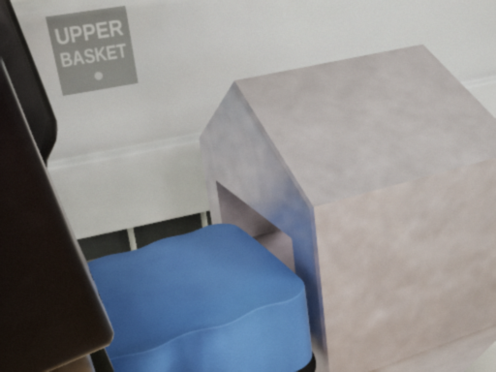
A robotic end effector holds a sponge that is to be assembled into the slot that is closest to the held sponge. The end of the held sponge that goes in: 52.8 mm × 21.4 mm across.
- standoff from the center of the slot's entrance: 1.5 mm
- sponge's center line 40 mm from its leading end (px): (121,338)
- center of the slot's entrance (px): (253,242)
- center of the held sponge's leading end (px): (273,286)
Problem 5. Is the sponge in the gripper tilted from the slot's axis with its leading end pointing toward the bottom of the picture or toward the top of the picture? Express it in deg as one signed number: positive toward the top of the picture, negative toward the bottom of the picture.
2
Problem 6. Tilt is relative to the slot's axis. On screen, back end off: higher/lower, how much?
Lower, 2°
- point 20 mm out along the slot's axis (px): (183,262)
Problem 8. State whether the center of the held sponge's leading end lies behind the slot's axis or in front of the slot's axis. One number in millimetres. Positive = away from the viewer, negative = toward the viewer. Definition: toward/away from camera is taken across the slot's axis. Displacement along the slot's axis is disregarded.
-10.8
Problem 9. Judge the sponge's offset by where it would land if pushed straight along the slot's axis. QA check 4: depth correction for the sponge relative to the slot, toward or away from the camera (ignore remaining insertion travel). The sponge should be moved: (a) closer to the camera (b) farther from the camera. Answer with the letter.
b
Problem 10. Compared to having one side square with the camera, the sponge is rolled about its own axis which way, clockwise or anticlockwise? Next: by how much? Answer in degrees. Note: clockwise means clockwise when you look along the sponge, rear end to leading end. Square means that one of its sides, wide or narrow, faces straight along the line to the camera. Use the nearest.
clockwise, 30°
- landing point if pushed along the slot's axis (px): (279,284)
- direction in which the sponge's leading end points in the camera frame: [0.91, -0.26, 0.32]
